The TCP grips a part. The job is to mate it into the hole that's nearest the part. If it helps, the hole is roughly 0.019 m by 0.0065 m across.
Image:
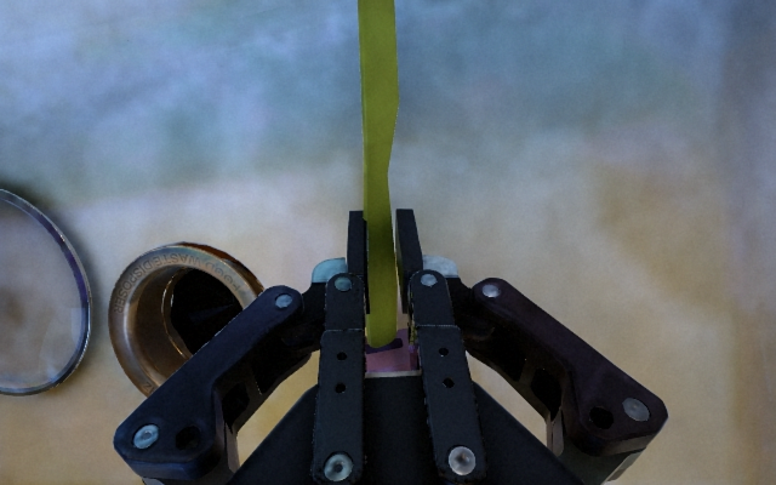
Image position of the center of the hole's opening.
(382, 346)
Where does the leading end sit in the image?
(382, 344)
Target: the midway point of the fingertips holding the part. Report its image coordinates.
(380, 229)
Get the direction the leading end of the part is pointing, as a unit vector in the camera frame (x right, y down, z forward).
[0.02, 0.90, 0.43]
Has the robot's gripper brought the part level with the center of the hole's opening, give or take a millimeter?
yes
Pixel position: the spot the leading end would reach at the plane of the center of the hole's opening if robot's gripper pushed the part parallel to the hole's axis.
(382, 346)
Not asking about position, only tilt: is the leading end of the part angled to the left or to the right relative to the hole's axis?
left
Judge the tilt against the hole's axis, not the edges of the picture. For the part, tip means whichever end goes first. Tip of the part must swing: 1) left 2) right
2
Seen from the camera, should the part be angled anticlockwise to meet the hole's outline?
No
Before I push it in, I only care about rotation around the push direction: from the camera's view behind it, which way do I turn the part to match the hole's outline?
Clockwise
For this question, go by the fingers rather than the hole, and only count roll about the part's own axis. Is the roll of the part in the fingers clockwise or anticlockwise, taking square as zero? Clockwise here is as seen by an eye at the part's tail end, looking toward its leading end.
anticlockwise
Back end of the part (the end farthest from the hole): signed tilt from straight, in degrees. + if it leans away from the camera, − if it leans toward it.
4°
